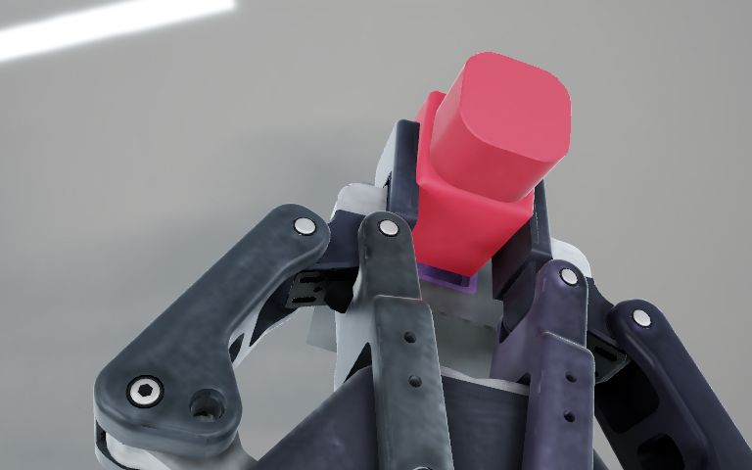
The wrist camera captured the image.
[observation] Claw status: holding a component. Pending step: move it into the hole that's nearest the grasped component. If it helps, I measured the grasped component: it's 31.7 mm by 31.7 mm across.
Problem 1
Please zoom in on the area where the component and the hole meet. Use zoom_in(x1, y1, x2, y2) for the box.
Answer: zoom_in(160, 20, 570, 430)
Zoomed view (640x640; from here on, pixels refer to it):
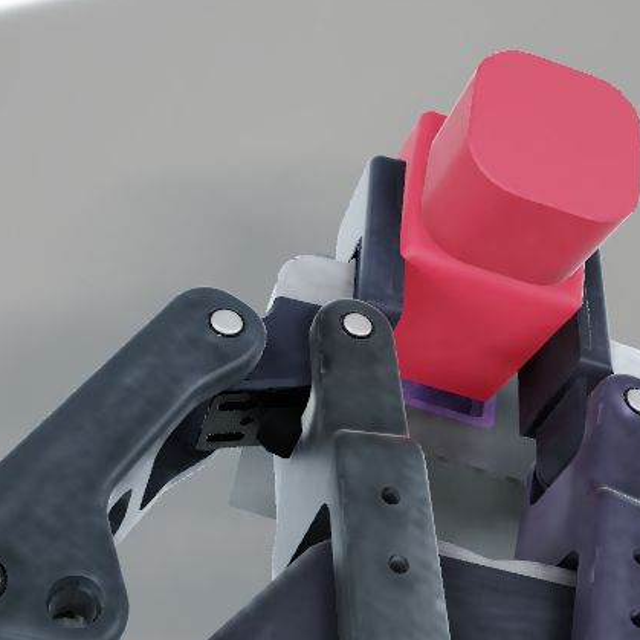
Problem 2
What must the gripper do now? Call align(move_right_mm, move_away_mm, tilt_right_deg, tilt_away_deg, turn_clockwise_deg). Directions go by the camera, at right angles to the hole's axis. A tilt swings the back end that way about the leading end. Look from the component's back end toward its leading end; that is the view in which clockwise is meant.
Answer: align(-0.4, -0.6, -11, 24, 8)
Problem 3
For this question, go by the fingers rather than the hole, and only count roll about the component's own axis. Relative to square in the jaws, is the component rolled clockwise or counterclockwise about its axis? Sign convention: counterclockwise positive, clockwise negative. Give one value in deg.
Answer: -1
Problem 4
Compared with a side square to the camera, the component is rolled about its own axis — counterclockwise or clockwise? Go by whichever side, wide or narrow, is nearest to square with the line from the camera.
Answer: Counterclockwise
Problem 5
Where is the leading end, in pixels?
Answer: (421,310)
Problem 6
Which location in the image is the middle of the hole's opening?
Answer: (408,345)
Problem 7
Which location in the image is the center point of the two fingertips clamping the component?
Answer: (464,222)
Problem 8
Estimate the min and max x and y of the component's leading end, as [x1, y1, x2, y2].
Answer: [332, 222, 502, 404]
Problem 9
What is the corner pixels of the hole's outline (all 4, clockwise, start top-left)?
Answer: (343,280), (492,324), (482,419), (312,368)
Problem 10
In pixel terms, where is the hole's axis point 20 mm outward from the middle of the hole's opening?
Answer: (435,262)
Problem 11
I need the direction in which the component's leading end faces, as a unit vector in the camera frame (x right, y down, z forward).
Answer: [-0.29, 0.44, 0.85]
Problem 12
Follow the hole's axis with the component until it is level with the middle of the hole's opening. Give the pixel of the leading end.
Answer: (410,344)
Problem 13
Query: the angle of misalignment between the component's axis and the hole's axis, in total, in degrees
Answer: 26
